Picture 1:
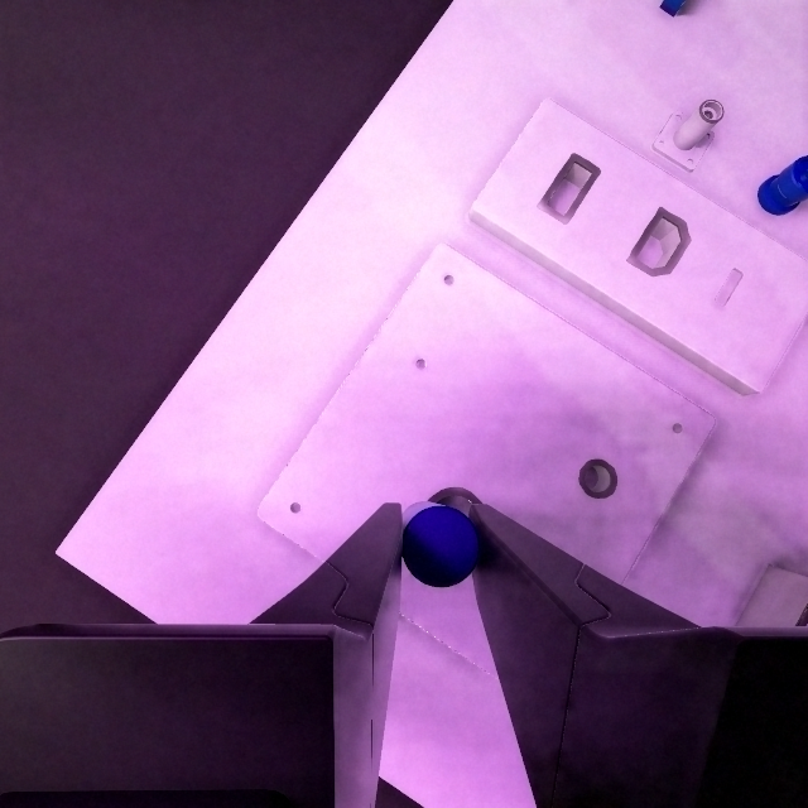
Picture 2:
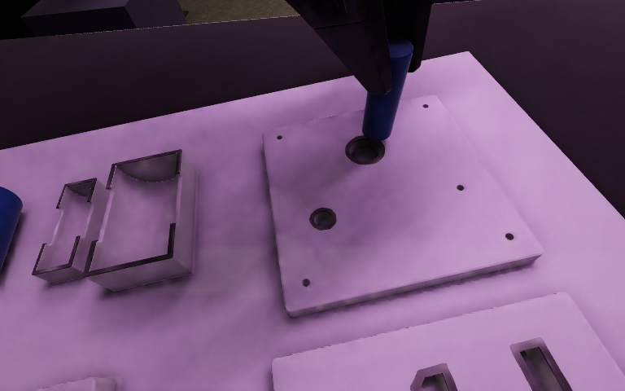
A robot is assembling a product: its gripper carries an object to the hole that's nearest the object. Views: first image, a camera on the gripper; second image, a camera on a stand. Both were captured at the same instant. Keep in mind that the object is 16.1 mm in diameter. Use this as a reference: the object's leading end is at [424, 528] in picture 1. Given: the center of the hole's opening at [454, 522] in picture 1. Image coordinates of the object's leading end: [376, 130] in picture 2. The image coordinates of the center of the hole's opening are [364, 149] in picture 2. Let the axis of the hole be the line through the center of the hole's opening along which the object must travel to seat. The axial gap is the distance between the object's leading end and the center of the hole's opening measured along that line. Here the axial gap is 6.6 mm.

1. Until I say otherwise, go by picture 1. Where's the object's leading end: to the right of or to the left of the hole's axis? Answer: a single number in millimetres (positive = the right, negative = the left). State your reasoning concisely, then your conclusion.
Leading end at [424, 528], hole at [454, 522]
Gap along the axis ≈ 6.6 mm
Pushed straight in, it lands at [423, 524]
Its miss has a component of 31.4 px to the left
Scale that way ≈ 3.12 px/mm
Offset = 31.4 / 3.12 = 10.1 mm
Answer: -10.1
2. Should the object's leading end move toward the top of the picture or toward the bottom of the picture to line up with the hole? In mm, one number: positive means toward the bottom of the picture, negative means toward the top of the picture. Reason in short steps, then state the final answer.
Leading end at [424, 528], hole at [454, 522]
Gap along the axis ≈ 6.6 mm
Pushed straight in, it lands at [423, 524]
Its miss has a component of 1.6 px toward the bottom of the picture
Scale that way ≈ 3.19 px/mm
Offset = 1.6 / 3.19 = 0.5 mm
Answer: -0.5
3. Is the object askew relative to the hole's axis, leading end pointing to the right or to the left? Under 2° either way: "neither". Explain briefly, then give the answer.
Leading end at [424, 528]
30 mm back along its center line: [433, 537]
If it were straight, that would be at [433, 549]
The difference has a component of 0.2 px to the left
At about 4.12 px/mm, that's 0.2 / 4.12 = 0.0 mm
Its rear end leans asin(0.0 / 30) = 0° that way
Answer: neither
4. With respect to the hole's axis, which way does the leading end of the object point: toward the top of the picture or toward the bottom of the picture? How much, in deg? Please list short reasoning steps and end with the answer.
Leading end at [424, 528]
30 mm back along its center line: [433, 537]
If it were straight, that would be at [433, 549]
The difference has a component of 11.9 px toward the top of the picture
At about 4.23 px/mm, that's 11.9 / 4.23 = 2.8 mm
Its rear end leans asin(2.8 / 30) = 5° that way, so its leading end points toward the bottom of the picture
Answer: down, 5°
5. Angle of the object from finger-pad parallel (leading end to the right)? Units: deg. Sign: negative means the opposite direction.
1
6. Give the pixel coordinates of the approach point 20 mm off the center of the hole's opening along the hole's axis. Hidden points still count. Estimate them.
[464, 534]
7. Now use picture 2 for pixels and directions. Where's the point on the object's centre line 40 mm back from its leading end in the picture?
[389, 66]
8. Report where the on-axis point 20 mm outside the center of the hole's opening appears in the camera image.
[366, 122]
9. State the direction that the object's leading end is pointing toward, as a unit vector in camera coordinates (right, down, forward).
[0.04, 0.51, 0.86]
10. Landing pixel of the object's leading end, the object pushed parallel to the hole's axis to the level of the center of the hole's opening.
[375, 139]
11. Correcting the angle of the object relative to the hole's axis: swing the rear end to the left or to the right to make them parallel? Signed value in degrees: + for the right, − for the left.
-4
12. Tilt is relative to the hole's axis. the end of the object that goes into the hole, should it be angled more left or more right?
right
